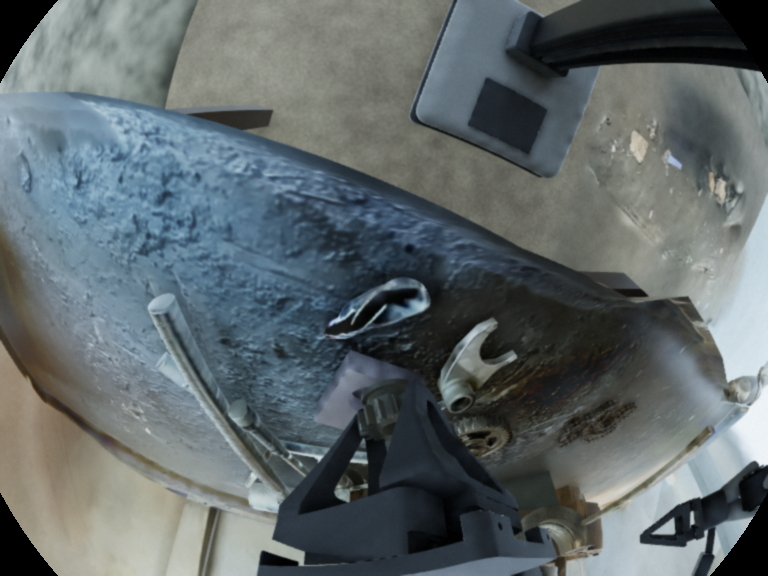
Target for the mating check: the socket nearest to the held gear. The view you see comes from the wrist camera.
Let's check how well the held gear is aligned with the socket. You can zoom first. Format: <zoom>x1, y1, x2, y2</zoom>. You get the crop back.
<zoom>320, 310, 470, 460</zoom>
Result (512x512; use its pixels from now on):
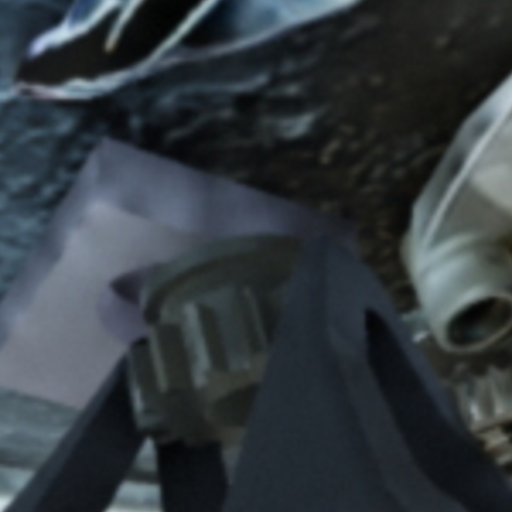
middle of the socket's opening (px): x=180, y=313
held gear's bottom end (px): x=230, y=283
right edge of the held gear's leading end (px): x=319, y=266
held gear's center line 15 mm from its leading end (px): x=252, y=363
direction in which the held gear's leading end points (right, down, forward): [-0.22, -0.64, 0.73]
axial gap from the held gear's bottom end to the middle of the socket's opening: 10 mm
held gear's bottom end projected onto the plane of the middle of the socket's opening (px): x=230, y=238
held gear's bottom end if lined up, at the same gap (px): x=178, y=356
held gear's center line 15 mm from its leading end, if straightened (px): x=232, y=359

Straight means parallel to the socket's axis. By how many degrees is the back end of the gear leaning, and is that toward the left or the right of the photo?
12°, toward the right.

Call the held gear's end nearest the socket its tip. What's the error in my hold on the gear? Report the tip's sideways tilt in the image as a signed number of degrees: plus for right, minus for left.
-12°

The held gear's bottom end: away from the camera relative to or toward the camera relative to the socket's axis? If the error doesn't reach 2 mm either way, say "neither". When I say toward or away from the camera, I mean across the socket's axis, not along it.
toward

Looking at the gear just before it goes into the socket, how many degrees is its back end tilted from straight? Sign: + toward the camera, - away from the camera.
-9°

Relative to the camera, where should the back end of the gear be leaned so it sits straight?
Toward the camera
